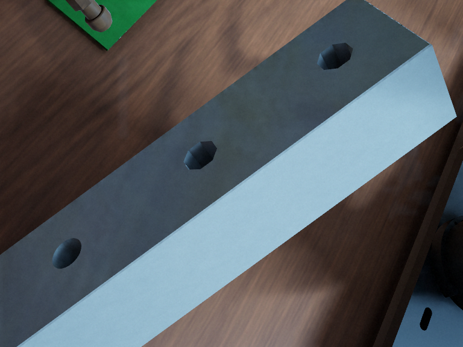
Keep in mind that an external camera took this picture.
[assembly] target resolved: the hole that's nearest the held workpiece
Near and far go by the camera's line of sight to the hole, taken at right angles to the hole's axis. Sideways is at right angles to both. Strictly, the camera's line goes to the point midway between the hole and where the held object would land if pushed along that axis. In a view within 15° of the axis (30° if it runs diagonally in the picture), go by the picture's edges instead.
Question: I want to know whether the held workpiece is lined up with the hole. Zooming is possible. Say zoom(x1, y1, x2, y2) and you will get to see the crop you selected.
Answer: zoom(30, 0, 260, 230)
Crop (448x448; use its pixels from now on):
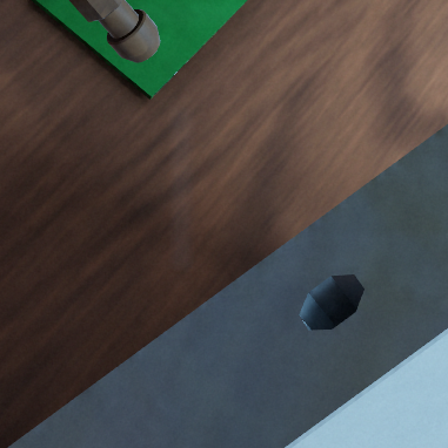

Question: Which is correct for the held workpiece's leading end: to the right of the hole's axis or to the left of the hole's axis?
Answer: right

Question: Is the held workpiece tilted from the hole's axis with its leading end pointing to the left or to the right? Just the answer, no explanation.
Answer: right

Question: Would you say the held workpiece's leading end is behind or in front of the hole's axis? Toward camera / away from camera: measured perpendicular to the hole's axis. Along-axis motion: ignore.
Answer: behind
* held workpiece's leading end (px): (147, 50)
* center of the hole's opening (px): (331, 302)
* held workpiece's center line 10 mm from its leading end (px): (109, 8)
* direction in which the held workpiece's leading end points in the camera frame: [0.48, 0.55, 0.69]
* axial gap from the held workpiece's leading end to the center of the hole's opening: 66 mm
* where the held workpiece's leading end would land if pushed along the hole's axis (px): (334, 290)
